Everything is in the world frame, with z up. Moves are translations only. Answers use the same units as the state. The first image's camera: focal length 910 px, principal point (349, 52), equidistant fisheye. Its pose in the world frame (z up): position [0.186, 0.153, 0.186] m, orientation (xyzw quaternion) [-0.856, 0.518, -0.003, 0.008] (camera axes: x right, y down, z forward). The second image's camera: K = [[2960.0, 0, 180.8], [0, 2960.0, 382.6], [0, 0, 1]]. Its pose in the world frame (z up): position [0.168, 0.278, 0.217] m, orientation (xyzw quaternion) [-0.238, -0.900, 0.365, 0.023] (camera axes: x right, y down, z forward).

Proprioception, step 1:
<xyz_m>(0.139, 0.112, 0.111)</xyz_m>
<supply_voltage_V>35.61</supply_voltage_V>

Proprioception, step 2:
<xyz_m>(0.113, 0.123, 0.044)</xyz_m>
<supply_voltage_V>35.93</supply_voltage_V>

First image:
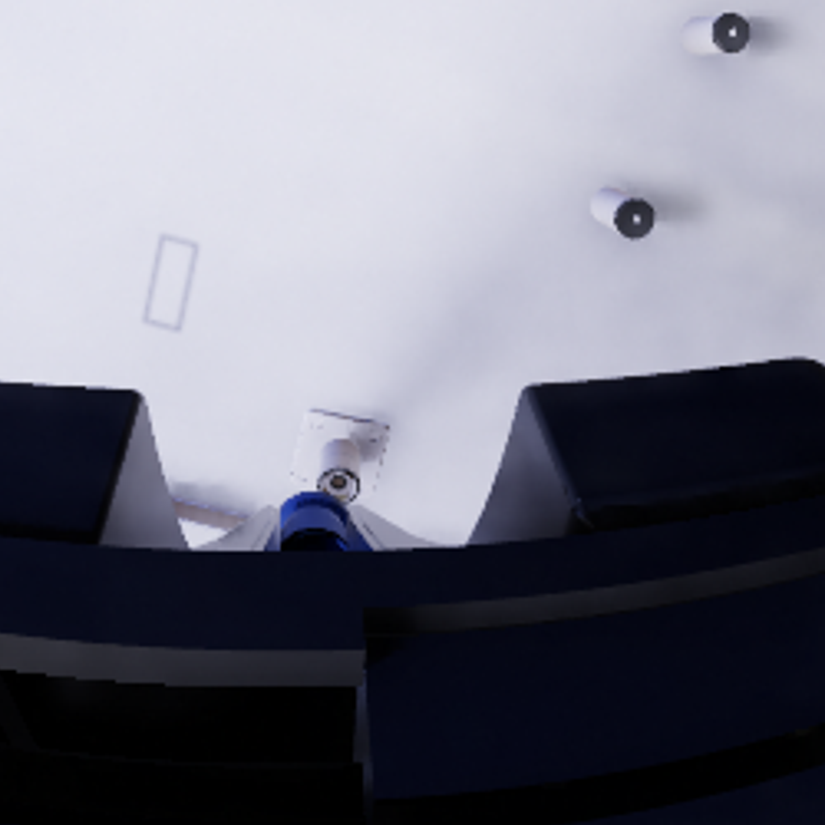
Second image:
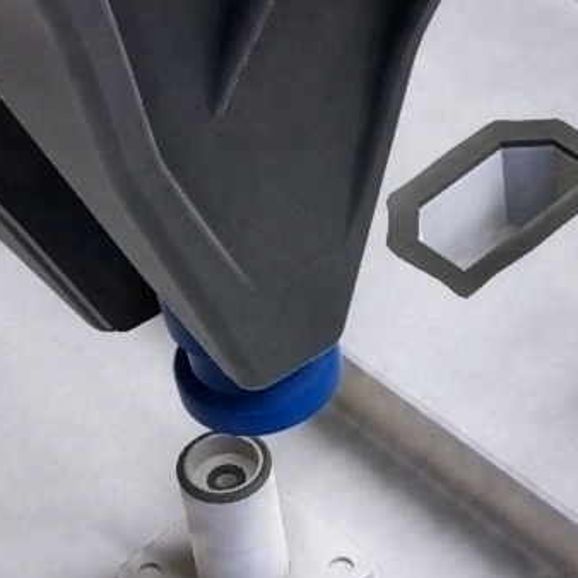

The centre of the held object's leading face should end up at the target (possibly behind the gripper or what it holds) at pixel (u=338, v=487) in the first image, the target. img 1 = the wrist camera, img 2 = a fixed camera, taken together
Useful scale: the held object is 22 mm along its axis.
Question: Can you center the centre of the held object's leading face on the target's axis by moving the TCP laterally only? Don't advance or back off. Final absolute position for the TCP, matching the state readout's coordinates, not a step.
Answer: (0.117, 0.120, 0.044)
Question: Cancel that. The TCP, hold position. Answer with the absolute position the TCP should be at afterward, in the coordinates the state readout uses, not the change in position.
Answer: (0.113, 0.123, 0.044)
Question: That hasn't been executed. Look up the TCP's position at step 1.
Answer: (0.139, 0.112, 0.111)
